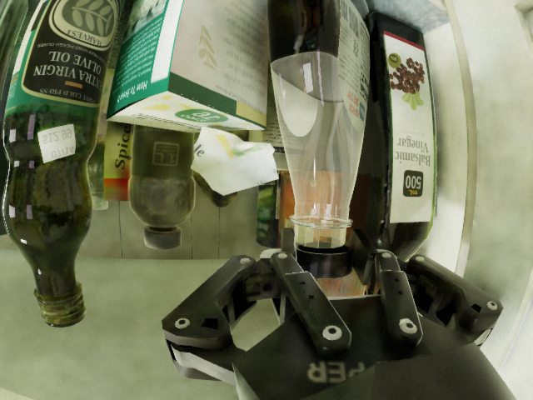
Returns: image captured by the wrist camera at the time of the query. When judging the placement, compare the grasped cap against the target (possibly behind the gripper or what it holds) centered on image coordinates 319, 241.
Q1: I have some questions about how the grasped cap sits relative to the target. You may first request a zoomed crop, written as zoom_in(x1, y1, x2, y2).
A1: zoom_in(270, 210, 390, 330)
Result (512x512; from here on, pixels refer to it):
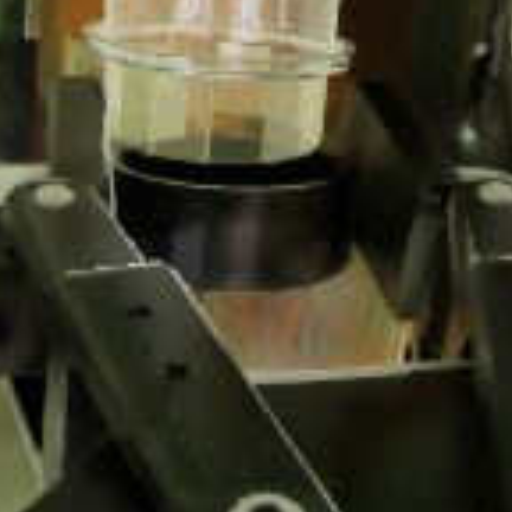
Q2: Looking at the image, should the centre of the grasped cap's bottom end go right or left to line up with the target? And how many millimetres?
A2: Left, 3.4 mm
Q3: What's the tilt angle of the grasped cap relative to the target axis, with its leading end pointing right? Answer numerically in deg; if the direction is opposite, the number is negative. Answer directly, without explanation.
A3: -3
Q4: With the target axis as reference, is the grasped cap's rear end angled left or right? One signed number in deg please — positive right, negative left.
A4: +3
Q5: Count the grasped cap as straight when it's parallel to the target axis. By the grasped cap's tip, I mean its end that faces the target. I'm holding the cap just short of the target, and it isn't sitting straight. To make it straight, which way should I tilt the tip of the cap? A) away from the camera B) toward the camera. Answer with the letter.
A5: B
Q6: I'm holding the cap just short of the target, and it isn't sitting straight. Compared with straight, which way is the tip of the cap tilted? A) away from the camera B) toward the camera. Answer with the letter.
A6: A
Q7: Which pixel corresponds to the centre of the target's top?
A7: (211, 134)
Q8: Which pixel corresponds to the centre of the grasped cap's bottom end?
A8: (230, 158)
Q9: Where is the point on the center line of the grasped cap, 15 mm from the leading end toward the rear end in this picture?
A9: (225, 252)
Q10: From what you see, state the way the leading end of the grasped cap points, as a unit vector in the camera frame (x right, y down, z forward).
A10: [0.01, -1.00, -0.03]
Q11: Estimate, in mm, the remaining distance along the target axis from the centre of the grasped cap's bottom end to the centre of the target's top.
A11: 3.5 mm
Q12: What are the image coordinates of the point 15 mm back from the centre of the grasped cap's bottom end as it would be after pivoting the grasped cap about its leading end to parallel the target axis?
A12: (221, 250)
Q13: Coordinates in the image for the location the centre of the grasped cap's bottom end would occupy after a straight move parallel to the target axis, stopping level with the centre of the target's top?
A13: (232, 136)
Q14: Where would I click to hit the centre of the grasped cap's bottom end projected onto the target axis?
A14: (208, 157)
